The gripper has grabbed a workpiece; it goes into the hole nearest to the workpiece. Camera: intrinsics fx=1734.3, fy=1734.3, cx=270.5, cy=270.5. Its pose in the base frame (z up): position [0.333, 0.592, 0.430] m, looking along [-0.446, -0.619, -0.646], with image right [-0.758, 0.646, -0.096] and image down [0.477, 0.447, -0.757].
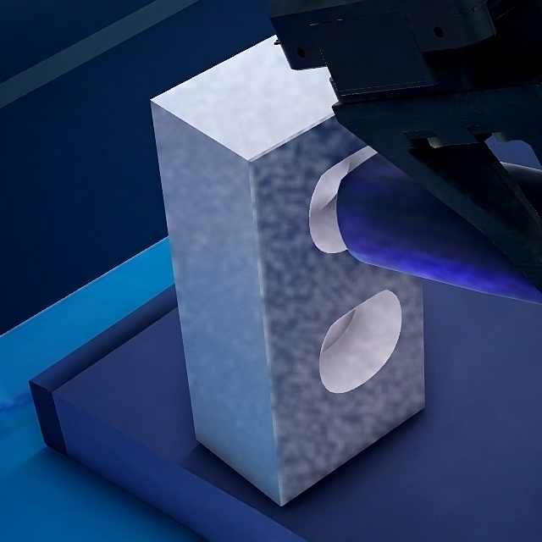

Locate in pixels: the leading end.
[377, 202]

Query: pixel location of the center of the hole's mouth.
[354, 196]

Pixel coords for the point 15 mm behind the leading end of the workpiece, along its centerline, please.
[416, 210]

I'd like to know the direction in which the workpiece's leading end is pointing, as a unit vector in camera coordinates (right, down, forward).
[-0.66, -0.18, 0.73]

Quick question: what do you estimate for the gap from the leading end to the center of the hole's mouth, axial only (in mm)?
6.2

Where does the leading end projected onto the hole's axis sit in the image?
[369, 206]

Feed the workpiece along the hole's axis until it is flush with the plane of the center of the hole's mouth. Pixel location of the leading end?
[362, 193]

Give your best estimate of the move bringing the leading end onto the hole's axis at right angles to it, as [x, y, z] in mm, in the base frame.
[3.0, 0.0, 0.5]

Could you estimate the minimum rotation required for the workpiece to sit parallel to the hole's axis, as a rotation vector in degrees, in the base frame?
[-16, 0, -4]

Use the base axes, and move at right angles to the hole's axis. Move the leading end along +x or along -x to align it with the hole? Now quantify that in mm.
3.0 mm +x

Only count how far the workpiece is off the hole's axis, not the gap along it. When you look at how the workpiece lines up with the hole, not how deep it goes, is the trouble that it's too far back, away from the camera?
Yes

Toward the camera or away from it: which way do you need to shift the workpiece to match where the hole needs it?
Toward

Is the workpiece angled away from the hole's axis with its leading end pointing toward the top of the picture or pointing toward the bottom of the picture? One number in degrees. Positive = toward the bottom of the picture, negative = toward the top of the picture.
14

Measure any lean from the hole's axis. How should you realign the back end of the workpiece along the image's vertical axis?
Tilt it down

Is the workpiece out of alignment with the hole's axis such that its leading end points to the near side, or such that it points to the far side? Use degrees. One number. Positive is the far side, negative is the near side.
10
